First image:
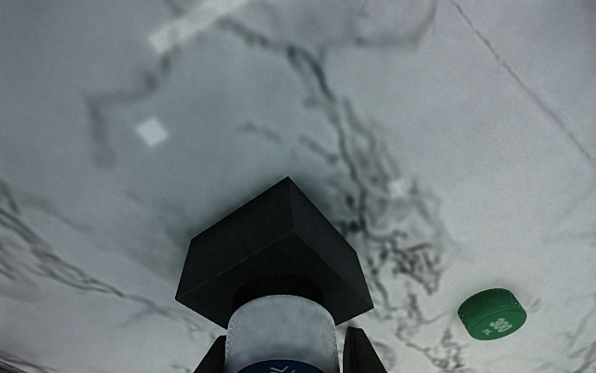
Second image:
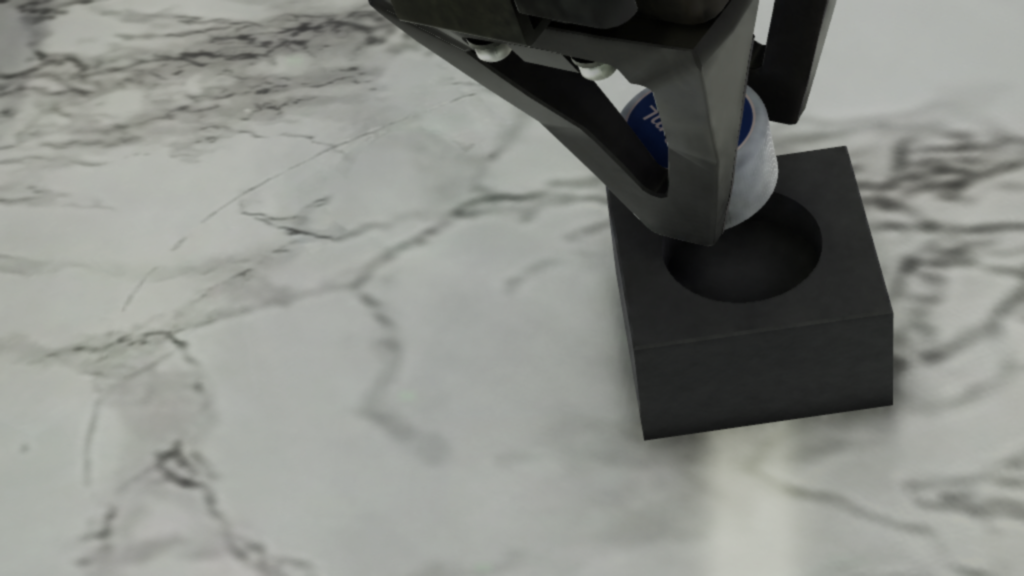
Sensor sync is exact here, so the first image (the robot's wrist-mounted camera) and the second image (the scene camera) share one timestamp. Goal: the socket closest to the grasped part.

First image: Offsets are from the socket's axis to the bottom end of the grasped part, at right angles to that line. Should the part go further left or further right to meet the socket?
left
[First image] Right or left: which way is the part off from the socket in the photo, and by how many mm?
Right, 0.6 mm
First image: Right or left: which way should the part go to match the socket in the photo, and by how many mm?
Left, 0.6 mm
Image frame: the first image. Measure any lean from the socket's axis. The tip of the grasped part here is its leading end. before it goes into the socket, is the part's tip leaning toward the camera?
no
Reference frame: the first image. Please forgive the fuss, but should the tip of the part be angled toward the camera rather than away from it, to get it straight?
Yes
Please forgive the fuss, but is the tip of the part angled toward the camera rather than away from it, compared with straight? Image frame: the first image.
No
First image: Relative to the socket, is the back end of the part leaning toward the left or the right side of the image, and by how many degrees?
Toward the left side, 3.7 degrees
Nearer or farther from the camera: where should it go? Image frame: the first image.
farther
